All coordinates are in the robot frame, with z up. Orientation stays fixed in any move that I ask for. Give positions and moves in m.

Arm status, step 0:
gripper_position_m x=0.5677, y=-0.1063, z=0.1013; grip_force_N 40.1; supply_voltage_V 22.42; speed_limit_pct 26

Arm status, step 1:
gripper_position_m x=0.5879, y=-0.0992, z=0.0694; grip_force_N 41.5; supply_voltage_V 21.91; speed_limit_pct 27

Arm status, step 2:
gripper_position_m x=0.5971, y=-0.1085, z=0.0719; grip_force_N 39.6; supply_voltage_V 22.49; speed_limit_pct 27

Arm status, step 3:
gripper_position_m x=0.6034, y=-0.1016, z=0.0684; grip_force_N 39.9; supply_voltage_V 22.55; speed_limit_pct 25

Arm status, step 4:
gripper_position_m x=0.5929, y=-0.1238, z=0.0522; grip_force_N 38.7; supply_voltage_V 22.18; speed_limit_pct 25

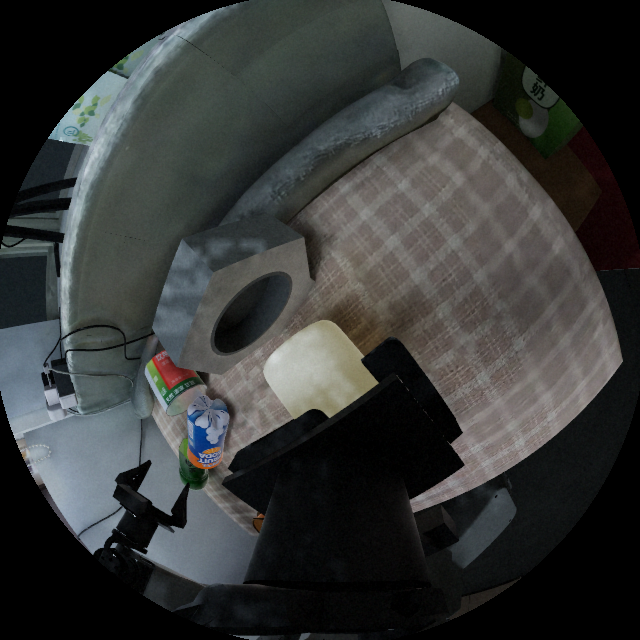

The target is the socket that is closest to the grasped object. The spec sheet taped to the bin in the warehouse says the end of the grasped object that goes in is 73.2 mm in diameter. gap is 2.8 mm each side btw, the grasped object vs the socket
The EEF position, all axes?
x=0.5929, y=-0.1238, z=0.0522
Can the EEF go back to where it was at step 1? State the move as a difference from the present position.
x=-0.0050, y=0.0246, z=0.0172
